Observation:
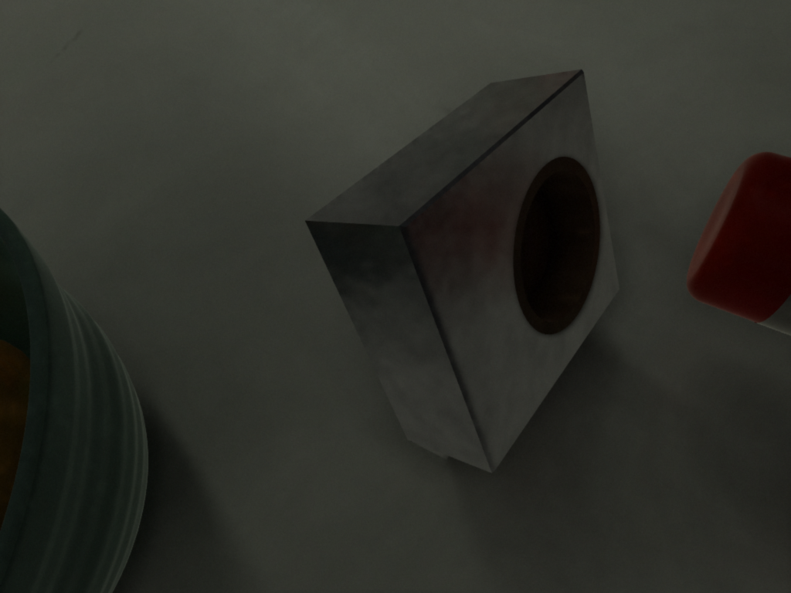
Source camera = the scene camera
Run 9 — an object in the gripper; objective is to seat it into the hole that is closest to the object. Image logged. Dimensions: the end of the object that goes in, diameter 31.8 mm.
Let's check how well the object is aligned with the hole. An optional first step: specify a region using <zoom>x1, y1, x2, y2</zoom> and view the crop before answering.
<zoom>391, 20, 791, 420</zoom>
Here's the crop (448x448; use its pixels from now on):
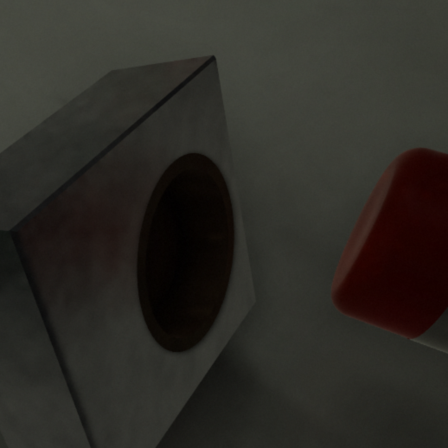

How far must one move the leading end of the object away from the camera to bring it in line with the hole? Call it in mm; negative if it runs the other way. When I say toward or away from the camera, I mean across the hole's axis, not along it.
-13

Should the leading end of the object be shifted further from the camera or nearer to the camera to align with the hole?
nearer

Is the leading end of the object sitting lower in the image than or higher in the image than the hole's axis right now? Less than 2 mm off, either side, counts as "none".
higher

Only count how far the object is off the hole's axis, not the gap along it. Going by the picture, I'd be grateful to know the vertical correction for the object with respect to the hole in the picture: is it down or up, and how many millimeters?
Down, 7 mm

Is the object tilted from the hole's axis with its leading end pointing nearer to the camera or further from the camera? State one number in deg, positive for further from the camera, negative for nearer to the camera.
-22

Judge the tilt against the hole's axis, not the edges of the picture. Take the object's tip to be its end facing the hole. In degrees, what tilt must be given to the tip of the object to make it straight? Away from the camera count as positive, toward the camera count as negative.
+22°

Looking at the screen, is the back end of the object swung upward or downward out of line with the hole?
downward

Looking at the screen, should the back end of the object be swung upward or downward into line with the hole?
upward
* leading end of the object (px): (361, 227)
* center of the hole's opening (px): (190, 254)
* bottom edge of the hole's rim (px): (183, 337)
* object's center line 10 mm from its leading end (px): (420, 246)
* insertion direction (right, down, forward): [-0.73, -0.13, 0.68]
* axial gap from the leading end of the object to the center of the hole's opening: 27 mm
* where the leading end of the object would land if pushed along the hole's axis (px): (222, 222)
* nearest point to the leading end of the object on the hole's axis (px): (335, 265)
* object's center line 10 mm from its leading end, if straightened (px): (425, 229)
